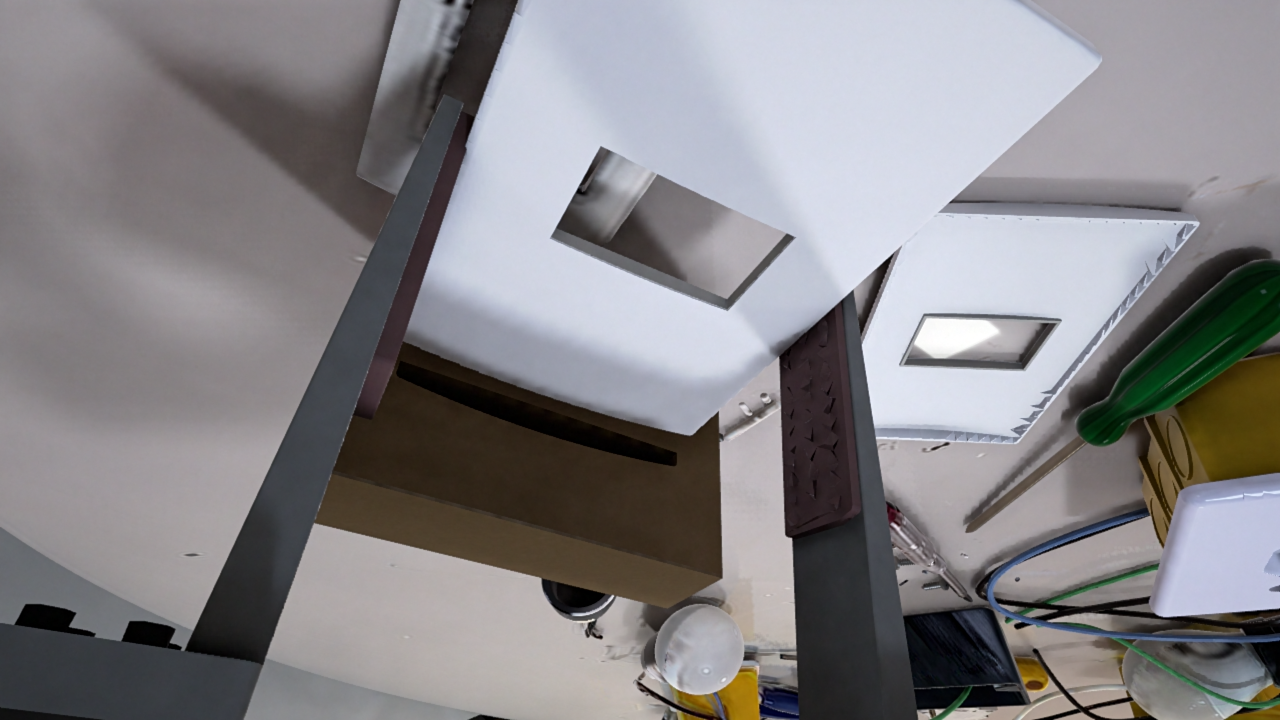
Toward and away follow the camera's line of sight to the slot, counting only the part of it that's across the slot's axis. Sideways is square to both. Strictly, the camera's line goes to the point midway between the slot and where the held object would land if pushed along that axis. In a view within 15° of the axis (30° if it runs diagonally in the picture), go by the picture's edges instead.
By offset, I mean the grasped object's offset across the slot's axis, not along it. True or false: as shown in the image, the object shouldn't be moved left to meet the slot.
True
